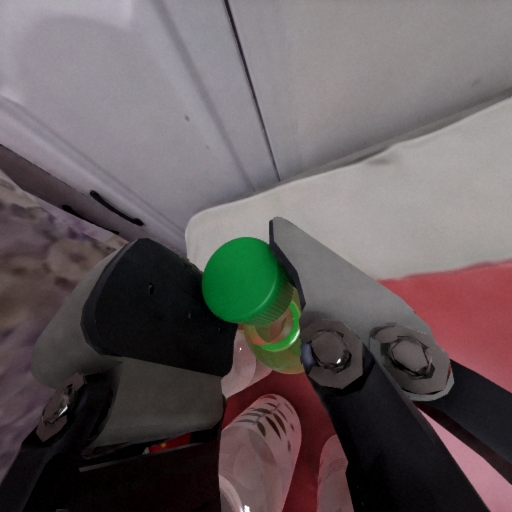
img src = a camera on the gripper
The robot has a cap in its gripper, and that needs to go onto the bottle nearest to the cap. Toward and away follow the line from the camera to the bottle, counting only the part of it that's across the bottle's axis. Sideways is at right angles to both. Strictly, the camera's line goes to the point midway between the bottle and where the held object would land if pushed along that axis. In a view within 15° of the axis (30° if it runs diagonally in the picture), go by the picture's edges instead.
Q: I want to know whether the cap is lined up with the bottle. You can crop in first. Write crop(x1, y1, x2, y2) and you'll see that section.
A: crop(160, 230, 320, 390)
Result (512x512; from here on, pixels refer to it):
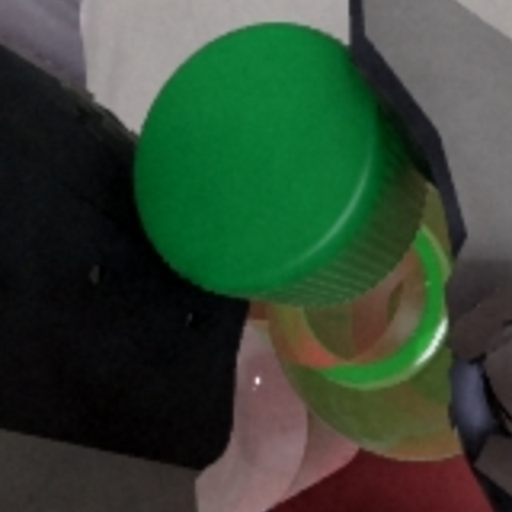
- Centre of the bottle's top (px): (353, 285)
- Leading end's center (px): (314, 185)
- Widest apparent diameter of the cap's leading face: 234 px
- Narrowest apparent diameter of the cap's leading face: 210 px
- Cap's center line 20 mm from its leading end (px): (246, 143)
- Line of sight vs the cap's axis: 25°
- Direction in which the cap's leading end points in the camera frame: [0.38, 0.37, 0.85]
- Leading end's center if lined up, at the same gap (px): (291, 261)
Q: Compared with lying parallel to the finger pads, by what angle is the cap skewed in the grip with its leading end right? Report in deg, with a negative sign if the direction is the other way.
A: 0
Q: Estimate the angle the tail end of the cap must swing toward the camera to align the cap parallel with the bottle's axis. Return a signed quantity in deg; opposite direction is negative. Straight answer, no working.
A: 2
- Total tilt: 3°
